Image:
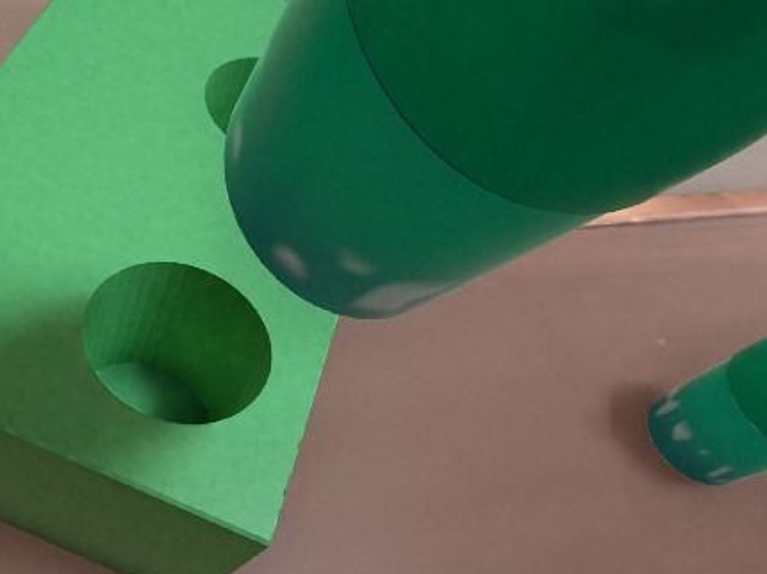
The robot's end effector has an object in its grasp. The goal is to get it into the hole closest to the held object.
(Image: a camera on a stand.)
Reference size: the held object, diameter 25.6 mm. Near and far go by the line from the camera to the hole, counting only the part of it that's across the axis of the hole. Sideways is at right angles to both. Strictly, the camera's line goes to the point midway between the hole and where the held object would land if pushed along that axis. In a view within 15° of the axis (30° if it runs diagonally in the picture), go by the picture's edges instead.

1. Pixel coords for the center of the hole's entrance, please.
(178, 338)
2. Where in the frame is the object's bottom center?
(351, 186)
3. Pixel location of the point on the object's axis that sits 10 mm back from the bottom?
(442, 94)
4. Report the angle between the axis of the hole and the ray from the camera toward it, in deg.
41
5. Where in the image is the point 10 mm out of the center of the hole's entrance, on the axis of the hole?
(201, 285)
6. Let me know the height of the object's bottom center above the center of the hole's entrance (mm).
30.3
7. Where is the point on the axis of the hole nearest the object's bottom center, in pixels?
(274, 119)
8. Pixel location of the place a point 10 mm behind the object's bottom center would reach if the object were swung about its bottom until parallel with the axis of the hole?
(431, 58)
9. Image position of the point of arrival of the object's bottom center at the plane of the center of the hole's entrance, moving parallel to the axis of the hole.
(225, 386)
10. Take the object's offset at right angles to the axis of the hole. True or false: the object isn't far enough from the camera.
True
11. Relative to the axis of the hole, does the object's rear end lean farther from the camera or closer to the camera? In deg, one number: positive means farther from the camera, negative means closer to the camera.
-14
